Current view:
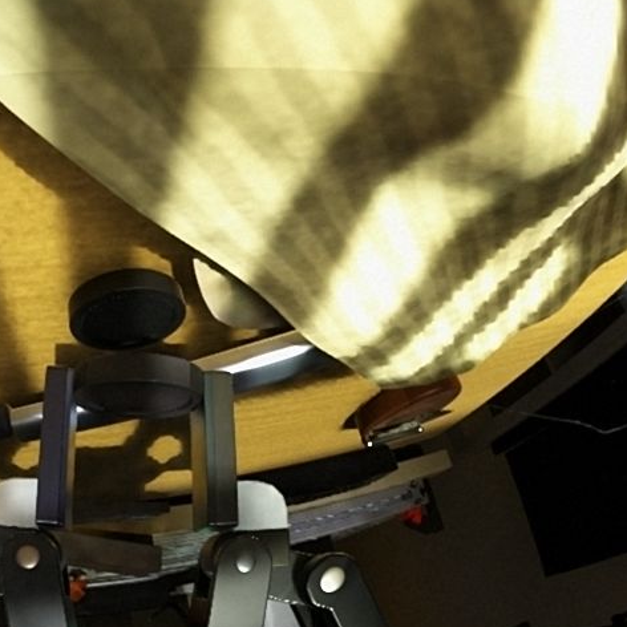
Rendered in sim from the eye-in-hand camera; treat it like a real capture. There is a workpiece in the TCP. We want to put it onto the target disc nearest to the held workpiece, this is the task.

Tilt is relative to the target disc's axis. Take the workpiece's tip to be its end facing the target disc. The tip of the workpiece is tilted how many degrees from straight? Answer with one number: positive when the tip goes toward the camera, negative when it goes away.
+5°
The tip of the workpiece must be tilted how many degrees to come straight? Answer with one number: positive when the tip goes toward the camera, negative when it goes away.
-5°
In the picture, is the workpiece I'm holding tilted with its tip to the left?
No
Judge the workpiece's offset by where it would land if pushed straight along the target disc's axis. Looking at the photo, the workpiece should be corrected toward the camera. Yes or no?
No
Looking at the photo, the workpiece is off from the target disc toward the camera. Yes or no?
Yes
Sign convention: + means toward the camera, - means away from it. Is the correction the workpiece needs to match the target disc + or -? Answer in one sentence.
The correction is -.
